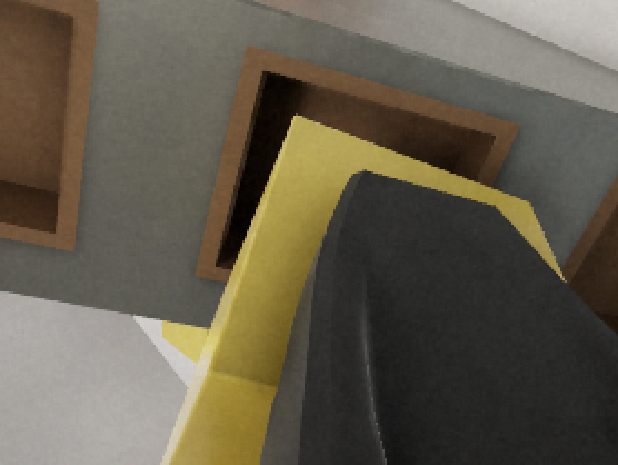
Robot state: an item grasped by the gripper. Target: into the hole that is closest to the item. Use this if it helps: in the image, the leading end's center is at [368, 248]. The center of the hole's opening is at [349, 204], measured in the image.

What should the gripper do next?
Swing the item's rear end 3° right and 4° towards the camera, pivoting on its leading end. Roll it 5° counterclockwise, as seen from its rear end. Shift the item 3.1 mm left. Then guide it straight in.
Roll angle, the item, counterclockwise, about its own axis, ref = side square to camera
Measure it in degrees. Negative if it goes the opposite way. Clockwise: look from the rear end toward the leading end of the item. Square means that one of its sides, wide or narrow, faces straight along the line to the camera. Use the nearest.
-22
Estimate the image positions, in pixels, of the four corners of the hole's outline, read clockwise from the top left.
[262, 69], [496, 136], [416, 308], [214, 266]
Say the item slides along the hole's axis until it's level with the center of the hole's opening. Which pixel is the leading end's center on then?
[365, 205]
